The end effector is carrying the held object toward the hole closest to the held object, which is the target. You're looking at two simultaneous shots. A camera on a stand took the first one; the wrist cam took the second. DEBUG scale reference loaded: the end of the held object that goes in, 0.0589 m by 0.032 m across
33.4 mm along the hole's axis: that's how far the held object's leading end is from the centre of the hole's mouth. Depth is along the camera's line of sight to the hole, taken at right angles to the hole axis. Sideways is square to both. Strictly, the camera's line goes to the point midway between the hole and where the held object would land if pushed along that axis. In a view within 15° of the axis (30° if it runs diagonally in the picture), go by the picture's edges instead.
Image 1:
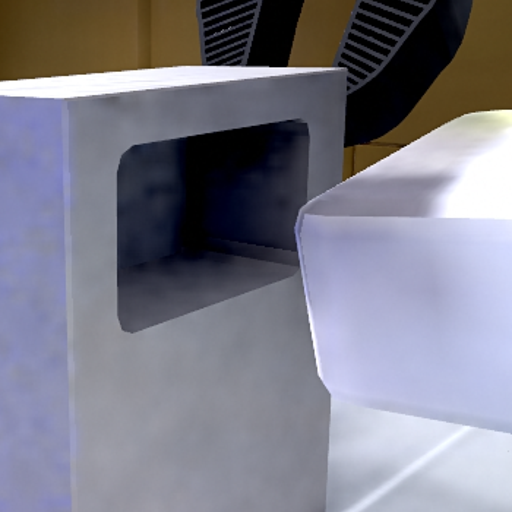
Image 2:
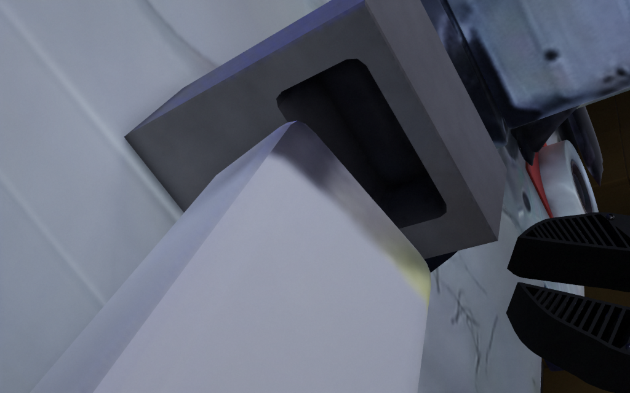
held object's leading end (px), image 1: x=385, y=245
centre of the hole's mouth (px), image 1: x=222, y=218
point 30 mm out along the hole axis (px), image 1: x=366, y=239
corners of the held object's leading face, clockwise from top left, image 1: x=282, y=210, x=447, y=118, x=465, y=272, x=313, y=391
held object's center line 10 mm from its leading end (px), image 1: x=442, y=247
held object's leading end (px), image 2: x=329, y=217
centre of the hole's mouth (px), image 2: x=362, y=155
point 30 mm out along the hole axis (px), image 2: x=334, y=210
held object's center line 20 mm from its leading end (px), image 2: x=311, y=260
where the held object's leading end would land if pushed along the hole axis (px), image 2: x=361, y=156
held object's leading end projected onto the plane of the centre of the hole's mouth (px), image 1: x=222, y=220

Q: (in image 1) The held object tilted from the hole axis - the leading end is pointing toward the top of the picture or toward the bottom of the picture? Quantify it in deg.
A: 6 degrees down

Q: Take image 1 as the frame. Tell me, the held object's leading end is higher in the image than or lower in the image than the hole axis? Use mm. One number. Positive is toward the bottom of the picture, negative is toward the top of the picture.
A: 0.4

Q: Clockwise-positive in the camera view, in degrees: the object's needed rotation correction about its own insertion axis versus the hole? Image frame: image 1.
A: 10°

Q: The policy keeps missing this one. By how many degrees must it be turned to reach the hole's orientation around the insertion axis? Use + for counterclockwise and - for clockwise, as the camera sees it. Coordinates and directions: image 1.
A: -10°

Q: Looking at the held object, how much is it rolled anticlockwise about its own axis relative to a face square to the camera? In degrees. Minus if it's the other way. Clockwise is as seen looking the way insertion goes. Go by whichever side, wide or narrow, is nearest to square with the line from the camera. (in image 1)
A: 21

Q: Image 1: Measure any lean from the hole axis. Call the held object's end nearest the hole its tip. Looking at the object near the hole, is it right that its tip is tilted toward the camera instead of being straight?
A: No

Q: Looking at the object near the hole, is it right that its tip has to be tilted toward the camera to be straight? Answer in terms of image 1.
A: Yes
